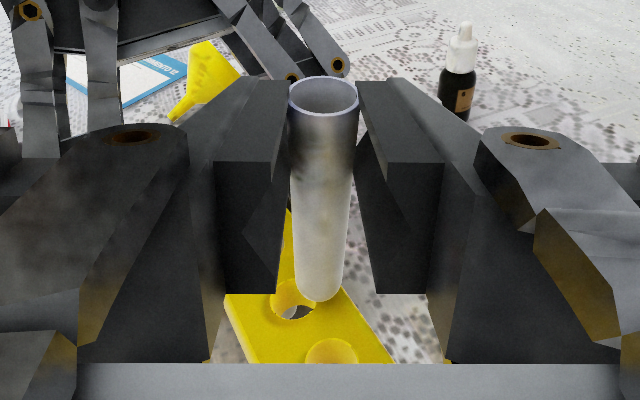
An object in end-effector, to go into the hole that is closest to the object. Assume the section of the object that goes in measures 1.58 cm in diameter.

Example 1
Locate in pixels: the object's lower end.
x=318, y=287
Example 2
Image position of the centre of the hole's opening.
x=293, y=298
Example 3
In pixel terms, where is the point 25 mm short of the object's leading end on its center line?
x=319, y=241
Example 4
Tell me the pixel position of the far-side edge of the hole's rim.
x=290, y=279
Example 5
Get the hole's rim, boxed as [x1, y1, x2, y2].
[271, 279, 316, 319]
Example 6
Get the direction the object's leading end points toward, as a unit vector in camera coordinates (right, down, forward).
[-0.02, 0.71, 0.71]
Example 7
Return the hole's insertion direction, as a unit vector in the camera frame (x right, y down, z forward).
[0.07, 0.70, 0.71]
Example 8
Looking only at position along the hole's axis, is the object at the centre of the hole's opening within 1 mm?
no
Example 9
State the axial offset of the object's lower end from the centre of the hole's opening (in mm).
4.2 mm
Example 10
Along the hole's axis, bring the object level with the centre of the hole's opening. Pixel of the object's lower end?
x=319, y=294
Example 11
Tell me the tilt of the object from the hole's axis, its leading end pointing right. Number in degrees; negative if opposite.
-5
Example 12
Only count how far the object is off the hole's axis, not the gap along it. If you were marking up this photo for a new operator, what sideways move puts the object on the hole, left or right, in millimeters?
Left, 9.1 mm
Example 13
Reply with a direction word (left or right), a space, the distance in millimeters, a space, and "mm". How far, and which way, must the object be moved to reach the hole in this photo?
left 9.1 mm
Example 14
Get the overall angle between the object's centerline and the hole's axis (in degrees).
5 degrees
